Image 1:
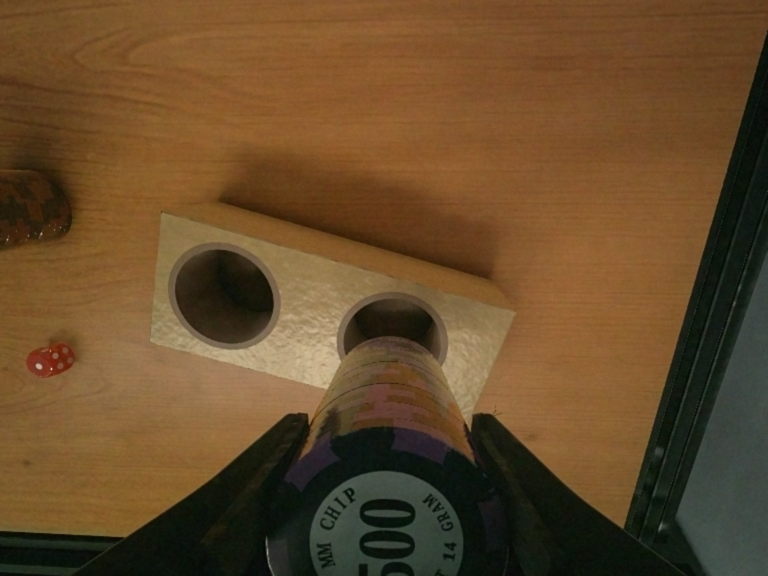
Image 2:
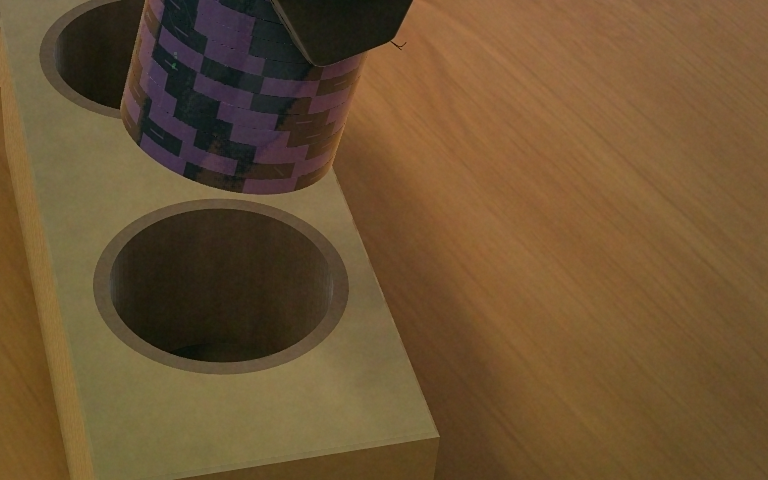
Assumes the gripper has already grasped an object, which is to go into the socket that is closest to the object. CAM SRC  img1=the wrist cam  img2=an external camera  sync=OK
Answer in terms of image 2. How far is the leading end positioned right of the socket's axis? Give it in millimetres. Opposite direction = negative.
0.5
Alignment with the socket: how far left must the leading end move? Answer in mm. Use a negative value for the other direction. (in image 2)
0.5
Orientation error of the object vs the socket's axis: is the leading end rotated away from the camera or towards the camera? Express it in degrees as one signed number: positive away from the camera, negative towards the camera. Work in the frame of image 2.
-5
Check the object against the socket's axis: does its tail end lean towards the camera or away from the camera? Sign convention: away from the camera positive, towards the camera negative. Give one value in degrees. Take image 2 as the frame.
5
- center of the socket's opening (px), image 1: (392, 344)
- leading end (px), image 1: (389, 392)
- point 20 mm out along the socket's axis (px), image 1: (390, 367)
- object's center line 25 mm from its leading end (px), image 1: (388, 424)
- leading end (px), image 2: (228, 128)
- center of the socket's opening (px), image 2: (221, 281)
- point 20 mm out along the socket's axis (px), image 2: (223, 205)
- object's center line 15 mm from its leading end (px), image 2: (248, 59)
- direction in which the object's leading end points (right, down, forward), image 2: [-0.28, 0.78, 0.56]
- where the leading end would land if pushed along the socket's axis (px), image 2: (224, 280)
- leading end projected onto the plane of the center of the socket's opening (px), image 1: (392, 343)
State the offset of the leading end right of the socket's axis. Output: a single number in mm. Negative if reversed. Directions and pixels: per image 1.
0.0
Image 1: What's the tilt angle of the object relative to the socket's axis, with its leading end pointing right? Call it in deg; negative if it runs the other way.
-1
